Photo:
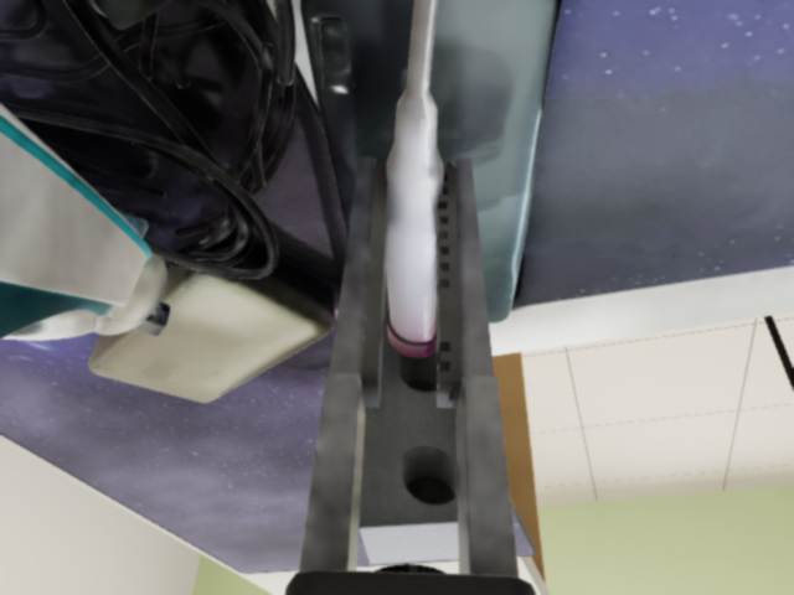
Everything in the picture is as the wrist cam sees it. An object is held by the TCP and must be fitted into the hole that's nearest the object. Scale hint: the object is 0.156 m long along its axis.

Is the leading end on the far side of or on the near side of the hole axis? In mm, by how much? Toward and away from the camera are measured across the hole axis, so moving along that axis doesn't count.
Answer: 1.8 mm to the far side
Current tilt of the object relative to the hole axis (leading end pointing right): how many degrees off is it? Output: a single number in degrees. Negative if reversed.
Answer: -4
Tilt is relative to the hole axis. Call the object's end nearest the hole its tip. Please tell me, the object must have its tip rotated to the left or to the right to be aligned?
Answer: To the right.
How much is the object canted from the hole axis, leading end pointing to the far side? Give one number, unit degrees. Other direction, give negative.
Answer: -1
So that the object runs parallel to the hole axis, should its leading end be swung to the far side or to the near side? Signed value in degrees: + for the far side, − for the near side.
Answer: 1
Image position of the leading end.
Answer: [412, 337]
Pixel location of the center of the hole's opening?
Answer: [422, 367]
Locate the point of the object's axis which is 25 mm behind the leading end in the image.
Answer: [414, 281]
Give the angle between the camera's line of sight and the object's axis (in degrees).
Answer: 36
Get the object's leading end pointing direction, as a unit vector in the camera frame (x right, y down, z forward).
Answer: [0.00, 0.63, 0.77]
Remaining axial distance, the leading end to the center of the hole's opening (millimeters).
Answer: 14.2 mm
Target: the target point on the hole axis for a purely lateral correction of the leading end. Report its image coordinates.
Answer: [420, 341]
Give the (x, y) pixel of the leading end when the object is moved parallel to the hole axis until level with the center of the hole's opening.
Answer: [414, 363]
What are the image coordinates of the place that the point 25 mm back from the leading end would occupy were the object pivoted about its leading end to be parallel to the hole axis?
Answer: [408, 282]
